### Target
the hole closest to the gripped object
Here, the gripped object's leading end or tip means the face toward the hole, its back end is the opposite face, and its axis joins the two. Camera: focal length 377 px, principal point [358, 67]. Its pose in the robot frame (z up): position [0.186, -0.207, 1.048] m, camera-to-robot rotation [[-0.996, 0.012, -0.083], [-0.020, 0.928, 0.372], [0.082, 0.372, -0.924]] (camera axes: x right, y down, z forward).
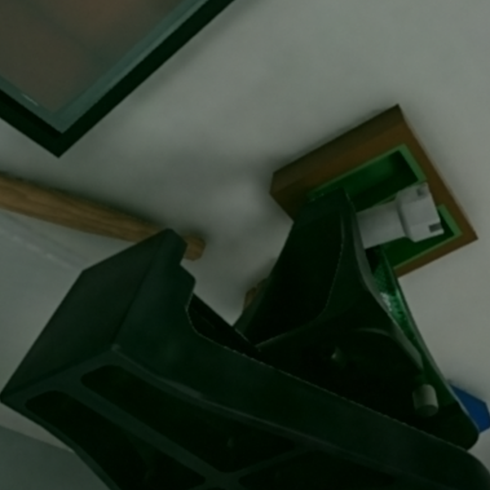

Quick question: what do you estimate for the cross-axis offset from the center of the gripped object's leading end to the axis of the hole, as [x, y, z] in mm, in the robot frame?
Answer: [3.7, 3.0, 0.0]
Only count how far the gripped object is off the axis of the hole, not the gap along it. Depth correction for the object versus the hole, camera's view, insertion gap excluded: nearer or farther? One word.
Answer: farther
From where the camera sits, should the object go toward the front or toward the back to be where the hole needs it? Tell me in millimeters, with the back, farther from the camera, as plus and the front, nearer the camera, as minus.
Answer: +2 mm
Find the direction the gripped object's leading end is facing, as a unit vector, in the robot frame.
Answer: [0.01, -0.02, -1.00]
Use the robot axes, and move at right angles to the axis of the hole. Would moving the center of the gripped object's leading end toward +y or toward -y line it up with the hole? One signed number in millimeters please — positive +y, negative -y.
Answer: 3
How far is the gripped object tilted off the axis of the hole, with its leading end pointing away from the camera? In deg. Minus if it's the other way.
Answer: -1
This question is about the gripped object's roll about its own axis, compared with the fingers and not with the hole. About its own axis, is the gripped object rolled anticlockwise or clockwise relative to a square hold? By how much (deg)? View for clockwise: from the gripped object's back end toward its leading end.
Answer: clockwise, 10°
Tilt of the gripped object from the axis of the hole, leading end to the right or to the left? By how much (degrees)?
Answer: 0°
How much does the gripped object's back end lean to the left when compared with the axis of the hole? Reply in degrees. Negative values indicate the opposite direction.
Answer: 0
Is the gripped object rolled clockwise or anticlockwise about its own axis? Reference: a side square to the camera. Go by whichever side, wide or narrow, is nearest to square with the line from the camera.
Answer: anticlockwise
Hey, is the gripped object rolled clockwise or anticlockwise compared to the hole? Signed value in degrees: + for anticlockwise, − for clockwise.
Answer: -12
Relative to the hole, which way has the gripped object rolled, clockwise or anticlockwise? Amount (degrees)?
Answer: clockwise, 12°
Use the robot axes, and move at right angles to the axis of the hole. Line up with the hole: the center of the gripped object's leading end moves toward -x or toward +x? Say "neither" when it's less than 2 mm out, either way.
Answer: +x
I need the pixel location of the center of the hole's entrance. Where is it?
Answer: [367, 187]
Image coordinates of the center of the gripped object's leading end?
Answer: [379, 204]
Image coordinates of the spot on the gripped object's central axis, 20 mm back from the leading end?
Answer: [386, 240]
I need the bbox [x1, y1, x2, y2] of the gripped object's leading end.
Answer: [327, 182, 428, 227]
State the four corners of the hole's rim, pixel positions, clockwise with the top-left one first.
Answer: [314, 193], [397, 148], [419, 181], [339, 223]
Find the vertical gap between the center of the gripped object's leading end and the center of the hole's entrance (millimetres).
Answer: 15 mm
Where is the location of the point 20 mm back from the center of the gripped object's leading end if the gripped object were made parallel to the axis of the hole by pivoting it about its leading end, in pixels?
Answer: [386, 239]
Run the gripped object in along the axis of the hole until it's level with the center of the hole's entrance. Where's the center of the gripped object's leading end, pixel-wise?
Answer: [375, 181]
